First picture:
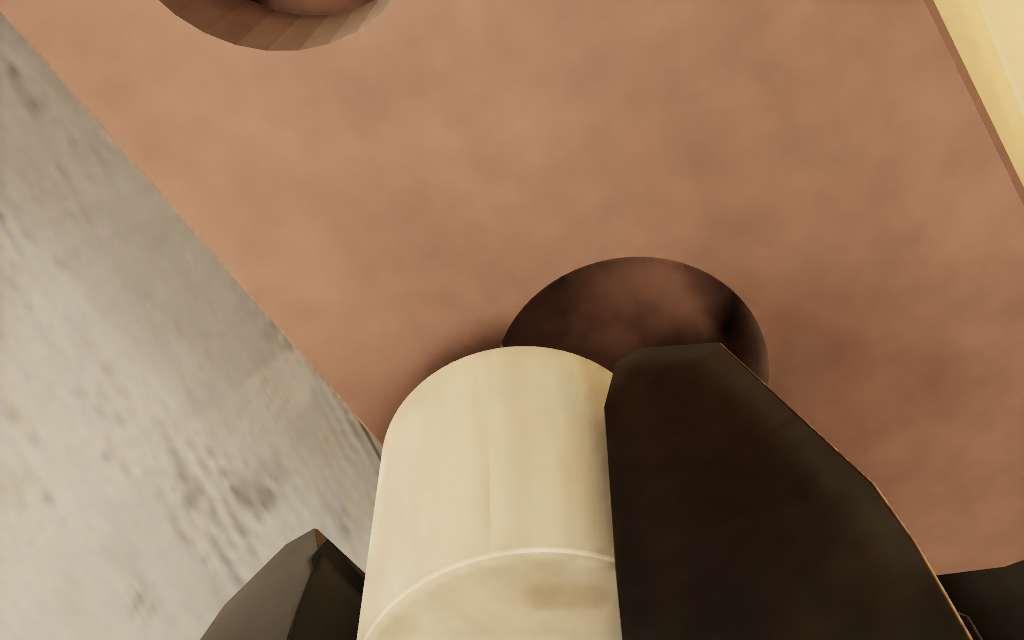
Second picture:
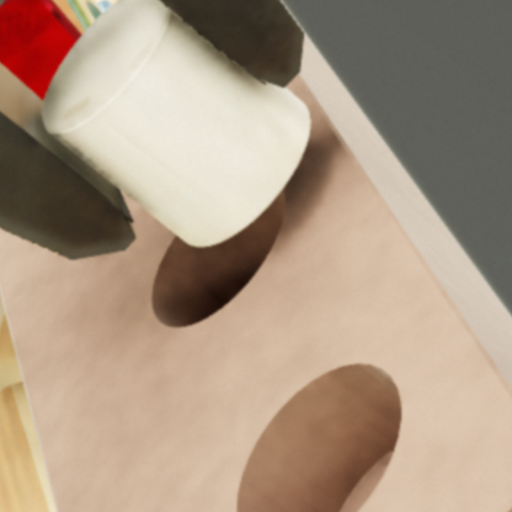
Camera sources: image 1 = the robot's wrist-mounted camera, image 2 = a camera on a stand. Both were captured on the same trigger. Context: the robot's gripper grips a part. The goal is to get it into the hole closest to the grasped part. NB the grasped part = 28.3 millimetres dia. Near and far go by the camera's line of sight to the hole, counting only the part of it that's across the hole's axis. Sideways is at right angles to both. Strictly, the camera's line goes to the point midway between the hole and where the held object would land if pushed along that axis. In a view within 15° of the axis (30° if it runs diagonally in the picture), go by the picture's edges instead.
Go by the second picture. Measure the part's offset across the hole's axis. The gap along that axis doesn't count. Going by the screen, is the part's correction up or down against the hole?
The correction is down on the screen.

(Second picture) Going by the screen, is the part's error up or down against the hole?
The error is up on the screen.

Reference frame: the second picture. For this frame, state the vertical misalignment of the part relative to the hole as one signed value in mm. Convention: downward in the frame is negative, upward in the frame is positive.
+12.1 mm

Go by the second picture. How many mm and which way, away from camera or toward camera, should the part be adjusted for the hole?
4.7 mm away from the camera.

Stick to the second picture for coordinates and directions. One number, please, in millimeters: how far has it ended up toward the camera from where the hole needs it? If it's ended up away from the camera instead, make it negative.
+4.7 mm

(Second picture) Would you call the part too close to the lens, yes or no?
Yes

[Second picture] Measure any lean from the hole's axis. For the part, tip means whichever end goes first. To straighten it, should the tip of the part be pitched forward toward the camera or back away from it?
The tip should be pitched back away from the camera.

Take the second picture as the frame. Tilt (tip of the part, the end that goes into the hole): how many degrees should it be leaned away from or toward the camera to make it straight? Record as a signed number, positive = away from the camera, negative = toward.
2°
